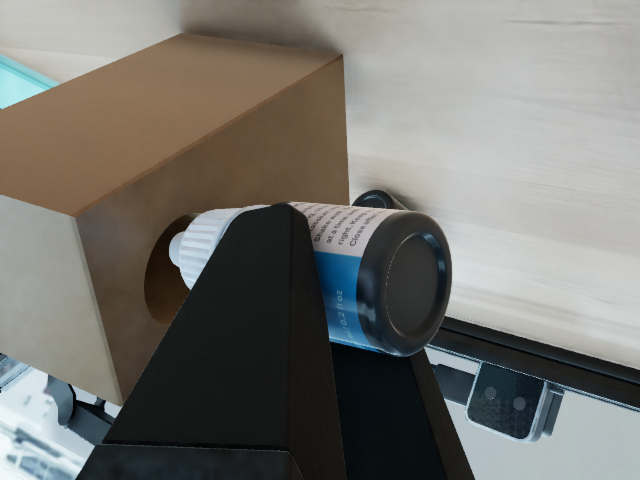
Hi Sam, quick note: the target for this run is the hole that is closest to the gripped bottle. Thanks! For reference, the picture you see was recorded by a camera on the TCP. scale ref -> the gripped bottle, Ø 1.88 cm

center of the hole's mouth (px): (185, 270)
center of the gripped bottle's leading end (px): (181, 249)
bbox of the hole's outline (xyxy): [144, 212, 222, 326]
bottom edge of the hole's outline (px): (167, 327)
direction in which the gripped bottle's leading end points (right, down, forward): [-0.76, -0.09, 0.64]
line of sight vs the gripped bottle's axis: 40°
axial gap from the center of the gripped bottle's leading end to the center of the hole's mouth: 6 mm
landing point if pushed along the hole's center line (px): (155, 241)
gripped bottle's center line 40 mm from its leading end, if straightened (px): (396, 314)
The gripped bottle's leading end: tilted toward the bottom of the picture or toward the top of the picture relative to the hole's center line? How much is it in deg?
down, 5°
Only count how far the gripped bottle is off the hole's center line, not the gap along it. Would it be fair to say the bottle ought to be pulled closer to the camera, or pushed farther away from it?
pushed
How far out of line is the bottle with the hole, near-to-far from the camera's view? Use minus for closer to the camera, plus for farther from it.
-11 mm
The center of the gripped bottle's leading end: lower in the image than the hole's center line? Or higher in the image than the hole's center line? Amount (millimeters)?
higher, 3 mm
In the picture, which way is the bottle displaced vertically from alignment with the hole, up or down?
Up
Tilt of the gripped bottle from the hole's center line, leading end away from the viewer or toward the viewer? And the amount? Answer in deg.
away, 13°
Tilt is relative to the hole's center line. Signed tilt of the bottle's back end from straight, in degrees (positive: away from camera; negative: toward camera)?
-13°
